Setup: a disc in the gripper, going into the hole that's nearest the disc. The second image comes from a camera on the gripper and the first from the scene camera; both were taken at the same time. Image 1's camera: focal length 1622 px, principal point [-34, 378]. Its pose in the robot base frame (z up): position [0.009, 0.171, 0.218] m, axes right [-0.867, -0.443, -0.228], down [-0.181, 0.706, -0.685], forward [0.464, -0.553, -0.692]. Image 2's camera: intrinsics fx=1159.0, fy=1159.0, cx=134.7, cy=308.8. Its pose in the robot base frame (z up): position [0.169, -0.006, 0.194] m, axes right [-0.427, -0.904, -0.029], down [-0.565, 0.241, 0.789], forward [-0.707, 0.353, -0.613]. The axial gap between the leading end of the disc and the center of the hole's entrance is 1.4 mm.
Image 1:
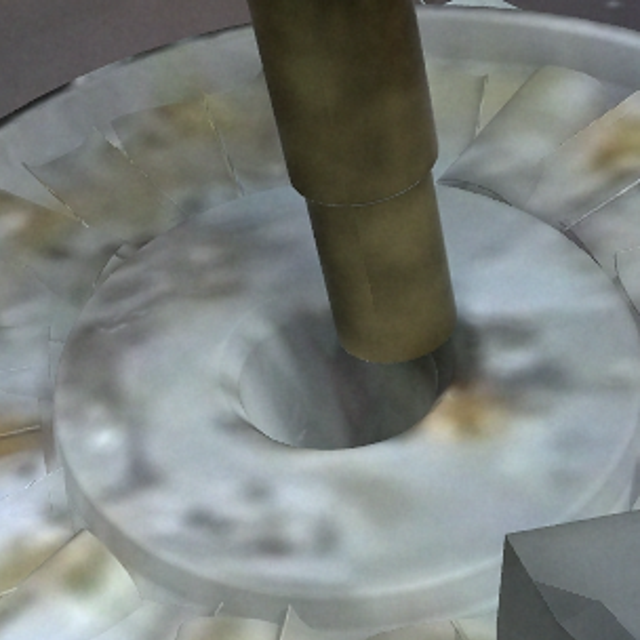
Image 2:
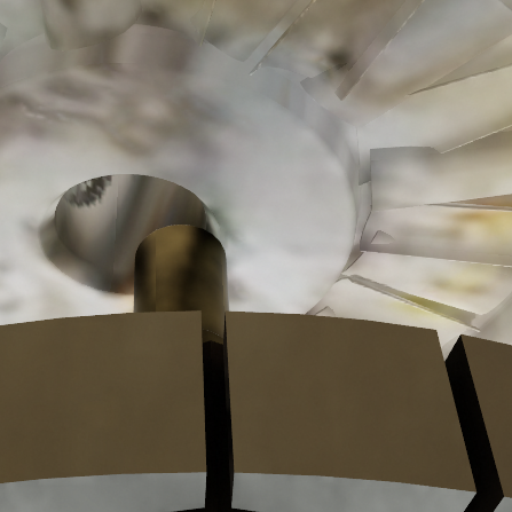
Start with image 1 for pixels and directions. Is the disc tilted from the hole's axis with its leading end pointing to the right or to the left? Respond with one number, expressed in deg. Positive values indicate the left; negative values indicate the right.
-6.0

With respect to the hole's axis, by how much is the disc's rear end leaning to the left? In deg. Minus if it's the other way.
6.0

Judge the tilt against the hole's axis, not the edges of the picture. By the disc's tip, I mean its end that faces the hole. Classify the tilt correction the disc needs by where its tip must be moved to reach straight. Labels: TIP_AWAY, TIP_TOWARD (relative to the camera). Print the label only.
TIP_AWAY

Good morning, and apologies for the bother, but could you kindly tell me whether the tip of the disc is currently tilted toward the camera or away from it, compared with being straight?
Toward

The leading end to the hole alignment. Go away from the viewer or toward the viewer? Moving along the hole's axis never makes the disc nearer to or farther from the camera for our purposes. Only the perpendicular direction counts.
toward

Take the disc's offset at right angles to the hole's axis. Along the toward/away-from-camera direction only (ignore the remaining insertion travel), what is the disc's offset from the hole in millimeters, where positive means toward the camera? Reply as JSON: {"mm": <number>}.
{"mm": -3}
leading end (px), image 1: [397, 326]
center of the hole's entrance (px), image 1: [334, 361]
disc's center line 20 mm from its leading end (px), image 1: [366, 178]
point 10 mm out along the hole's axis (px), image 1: [327, 297]
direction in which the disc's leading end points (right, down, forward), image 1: [0.31, 0.76, 0.57]
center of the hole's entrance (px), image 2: [129, 238]
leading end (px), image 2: [180, 259]
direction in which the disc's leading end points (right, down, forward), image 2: [0.02, -0.68, 0.73]
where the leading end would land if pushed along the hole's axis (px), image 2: [180, 251]
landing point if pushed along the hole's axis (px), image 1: [397, 335]

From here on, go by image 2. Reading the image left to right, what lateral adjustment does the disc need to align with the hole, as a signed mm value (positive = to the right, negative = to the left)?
-7 mm

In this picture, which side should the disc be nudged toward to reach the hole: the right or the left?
It should be nudged toward the left.

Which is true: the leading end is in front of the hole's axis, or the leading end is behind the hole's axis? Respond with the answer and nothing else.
behind

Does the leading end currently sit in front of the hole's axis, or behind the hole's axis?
behind
